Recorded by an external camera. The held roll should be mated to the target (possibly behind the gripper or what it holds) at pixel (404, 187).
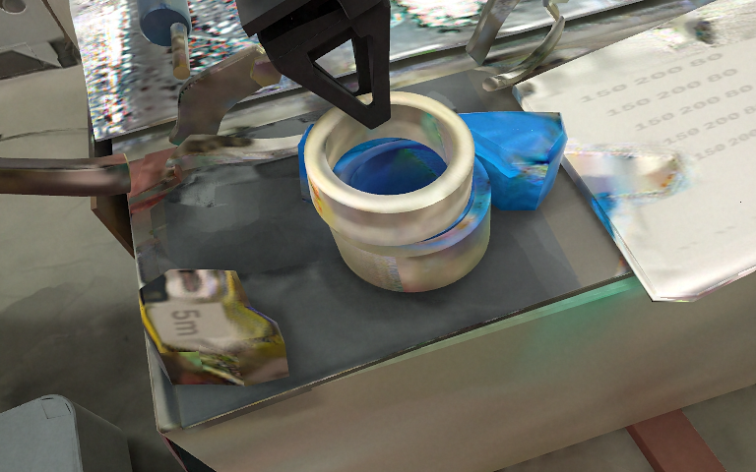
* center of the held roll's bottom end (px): (390, 179)
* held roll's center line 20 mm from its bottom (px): (389, 155)
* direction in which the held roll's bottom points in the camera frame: [0.04, 0.62, 0.78]
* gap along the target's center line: 23.5 mm
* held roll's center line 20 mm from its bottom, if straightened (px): (388, 157)

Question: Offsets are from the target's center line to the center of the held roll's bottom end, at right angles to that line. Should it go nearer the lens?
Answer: No

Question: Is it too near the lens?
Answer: Yes

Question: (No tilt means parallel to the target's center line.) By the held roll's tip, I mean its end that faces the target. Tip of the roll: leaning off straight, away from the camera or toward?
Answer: Toward

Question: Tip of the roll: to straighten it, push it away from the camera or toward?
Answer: Away

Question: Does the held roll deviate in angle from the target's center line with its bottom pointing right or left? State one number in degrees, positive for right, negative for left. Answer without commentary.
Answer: -1.8

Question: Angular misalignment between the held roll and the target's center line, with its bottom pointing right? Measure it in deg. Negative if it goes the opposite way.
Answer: -1.8
